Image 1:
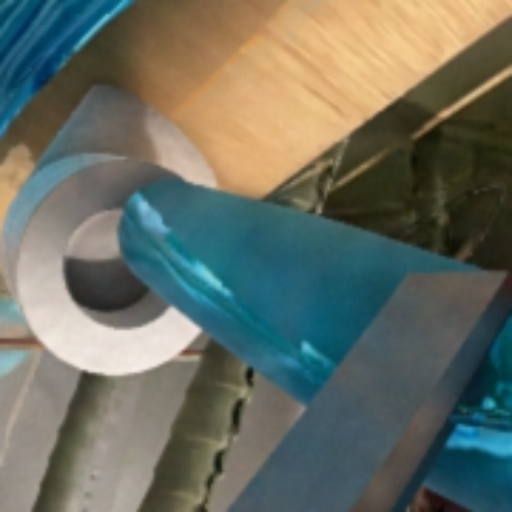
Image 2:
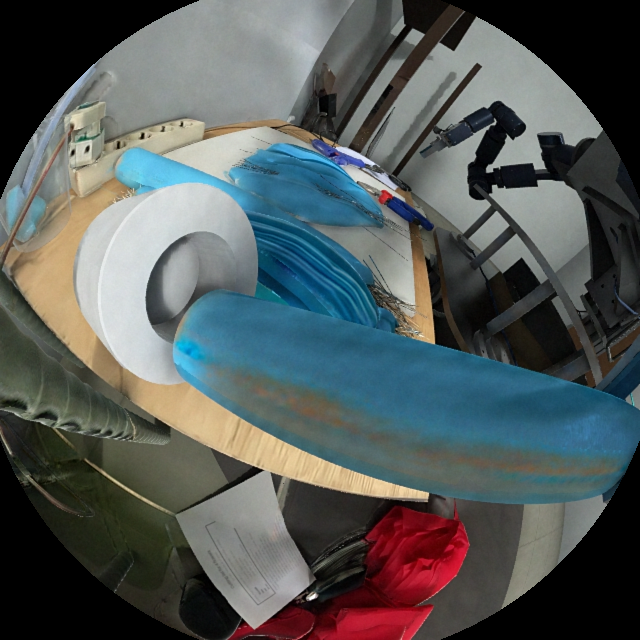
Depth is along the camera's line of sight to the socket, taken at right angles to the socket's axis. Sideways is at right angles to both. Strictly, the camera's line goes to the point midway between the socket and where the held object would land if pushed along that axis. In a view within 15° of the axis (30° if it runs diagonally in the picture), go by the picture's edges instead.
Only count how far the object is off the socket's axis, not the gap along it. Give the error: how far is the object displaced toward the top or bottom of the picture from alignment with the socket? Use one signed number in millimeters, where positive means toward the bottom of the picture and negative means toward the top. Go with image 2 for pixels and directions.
+14.0 mm
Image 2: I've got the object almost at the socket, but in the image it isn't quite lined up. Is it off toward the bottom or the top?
bottom
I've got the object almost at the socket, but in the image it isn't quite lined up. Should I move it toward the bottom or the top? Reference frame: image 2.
top
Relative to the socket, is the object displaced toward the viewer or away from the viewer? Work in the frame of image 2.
Away from the viewer
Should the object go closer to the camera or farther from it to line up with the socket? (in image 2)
Closer
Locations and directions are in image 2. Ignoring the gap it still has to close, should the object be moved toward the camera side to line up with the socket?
Yes
